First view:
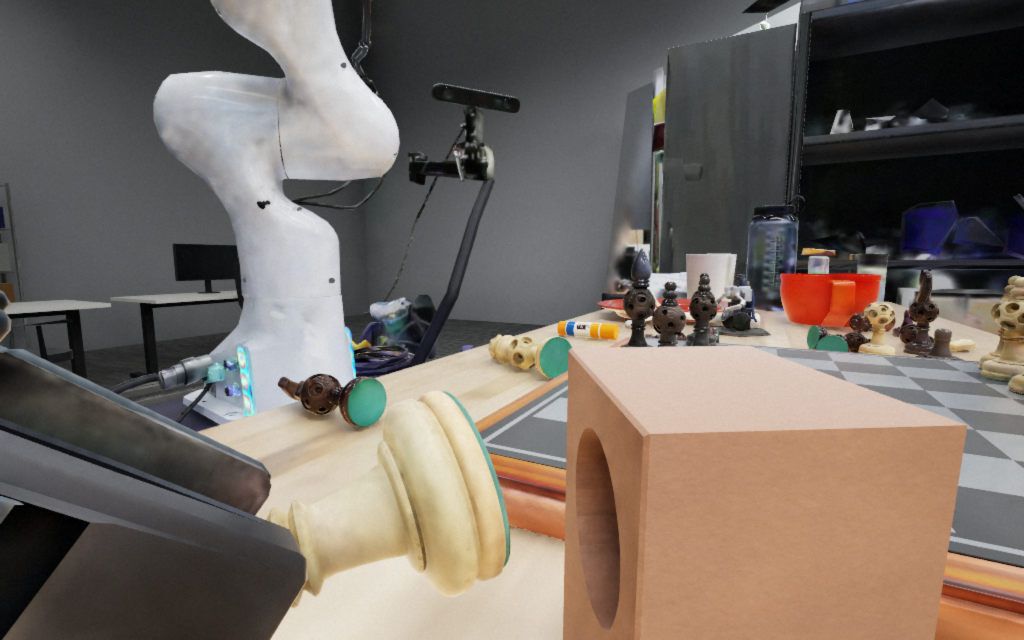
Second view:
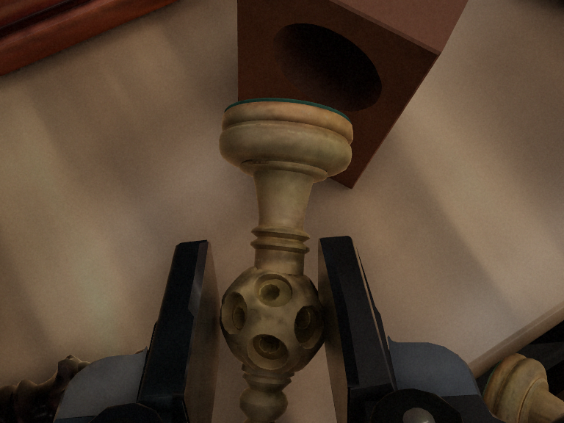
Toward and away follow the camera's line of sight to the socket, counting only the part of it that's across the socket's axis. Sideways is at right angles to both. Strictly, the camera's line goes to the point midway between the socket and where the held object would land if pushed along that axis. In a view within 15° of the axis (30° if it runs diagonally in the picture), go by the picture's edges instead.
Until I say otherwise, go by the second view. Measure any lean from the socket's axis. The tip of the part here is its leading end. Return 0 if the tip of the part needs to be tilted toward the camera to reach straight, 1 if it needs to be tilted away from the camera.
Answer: 1
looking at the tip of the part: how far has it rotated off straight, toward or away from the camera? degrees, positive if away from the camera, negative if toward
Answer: -7°
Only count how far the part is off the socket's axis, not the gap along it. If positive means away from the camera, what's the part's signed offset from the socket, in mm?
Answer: -8.0 mm
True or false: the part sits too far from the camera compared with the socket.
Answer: False
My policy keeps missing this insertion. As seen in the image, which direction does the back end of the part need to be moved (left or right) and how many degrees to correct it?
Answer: Left, 25 degrees
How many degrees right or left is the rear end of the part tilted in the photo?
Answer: 25° right.
